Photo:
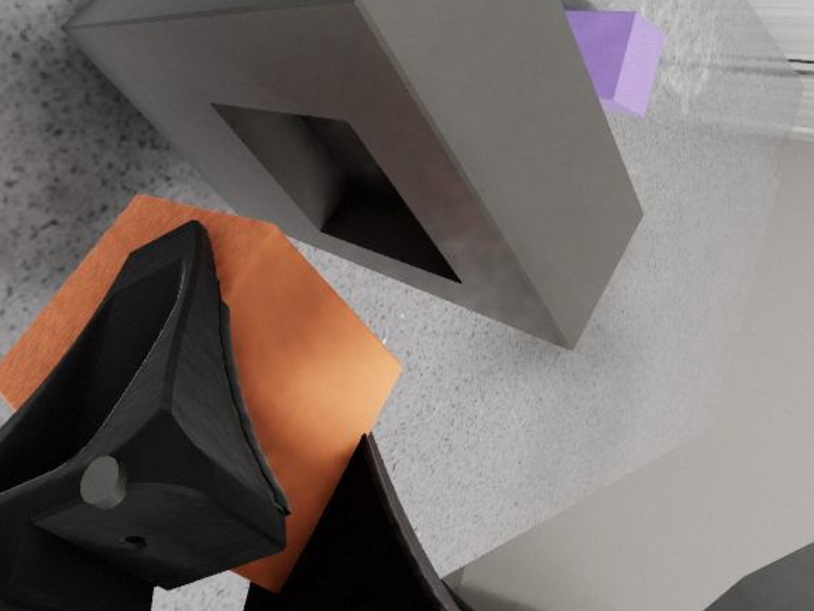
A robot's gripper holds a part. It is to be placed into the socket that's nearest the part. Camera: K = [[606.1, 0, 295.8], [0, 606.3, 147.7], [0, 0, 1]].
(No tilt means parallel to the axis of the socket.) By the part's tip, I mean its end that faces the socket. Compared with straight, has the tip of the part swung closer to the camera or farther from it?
farther
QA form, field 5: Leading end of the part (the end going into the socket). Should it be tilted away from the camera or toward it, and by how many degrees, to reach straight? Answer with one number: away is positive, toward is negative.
-5°
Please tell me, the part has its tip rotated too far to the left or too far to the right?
Too far to the left.
